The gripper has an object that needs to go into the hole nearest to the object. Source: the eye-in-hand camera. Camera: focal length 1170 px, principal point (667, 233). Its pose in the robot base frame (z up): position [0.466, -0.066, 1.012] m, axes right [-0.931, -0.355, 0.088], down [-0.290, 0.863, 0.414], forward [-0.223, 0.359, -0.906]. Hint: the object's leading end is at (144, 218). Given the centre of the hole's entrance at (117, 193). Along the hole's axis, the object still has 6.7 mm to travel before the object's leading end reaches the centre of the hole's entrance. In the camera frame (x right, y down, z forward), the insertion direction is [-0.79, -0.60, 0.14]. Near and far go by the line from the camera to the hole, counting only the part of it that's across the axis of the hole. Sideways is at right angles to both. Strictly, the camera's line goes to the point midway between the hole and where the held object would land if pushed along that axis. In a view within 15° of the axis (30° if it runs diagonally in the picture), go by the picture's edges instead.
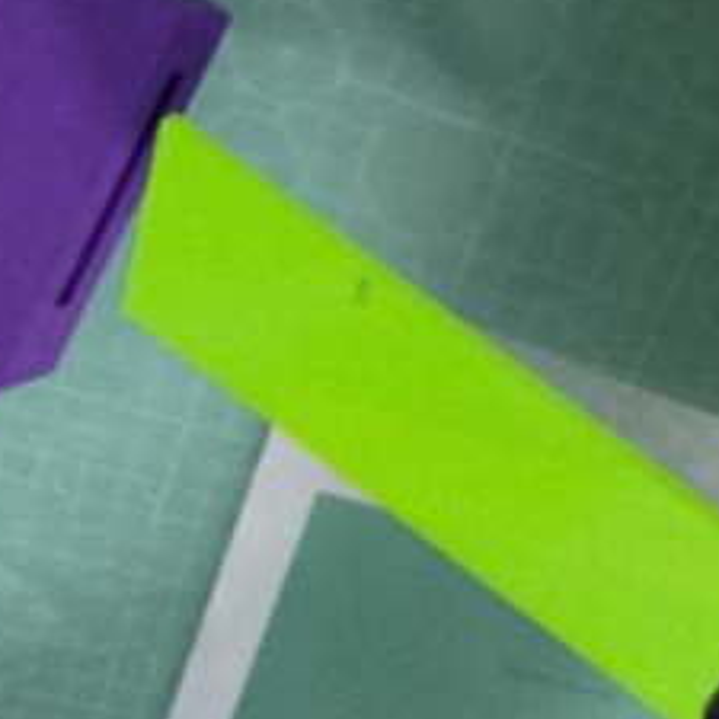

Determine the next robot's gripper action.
Swing the object's tail end 3° down in the image and 4° toward the camera, pivoting on its leading end. Roll it 22° clockwise, as seen from its tail end. Then guide it straight in.

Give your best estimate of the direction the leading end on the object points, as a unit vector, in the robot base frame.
[0.91, -0.19, -0.37]

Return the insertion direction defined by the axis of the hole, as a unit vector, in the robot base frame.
[0.88, -0.19, -0.44]

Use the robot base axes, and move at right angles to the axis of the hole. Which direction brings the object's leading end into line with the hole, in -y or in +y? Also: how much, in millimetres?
-y, 0.3 mm

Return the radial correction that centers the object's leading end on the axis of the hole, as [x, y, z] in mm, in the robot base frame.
[-0.1, -0.3, -0.1]
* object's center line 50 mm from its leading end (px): (379, 391)
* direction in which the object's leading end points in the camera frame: [-0.81, -0.58, 0.06]
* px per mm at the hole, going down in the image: 6.1
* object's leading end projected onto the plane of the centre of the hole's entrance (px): (116, 195)
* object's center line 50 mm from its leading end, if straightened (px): (366, 399)
